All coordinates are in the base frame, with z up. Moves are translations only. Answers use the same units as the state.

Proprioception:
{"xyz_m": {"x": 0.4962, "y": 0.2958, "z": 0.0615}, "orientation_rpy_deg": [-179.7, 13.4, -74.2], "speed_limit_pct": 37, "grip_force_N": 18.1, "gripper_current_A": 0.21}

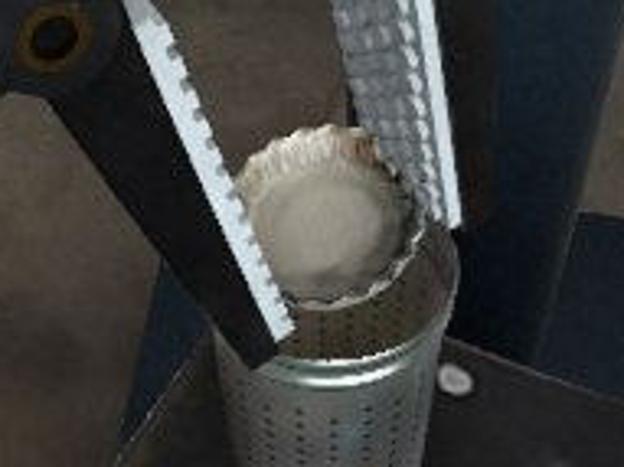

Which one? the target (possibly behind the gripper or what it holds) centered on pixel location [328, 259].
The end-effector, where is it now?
{"x": 0.4962, "y": 0.2958, "z": 0.0615}
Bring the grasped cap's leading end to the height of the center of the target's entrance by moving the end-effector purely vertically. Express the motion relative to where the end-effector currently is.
{"x": 0.0000, "y": 0.0000, "z": -0.0055}
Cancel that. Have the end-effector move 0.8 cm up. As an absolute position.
{"x": 0.4962, "y": 0.2958, "z": 0.0695}
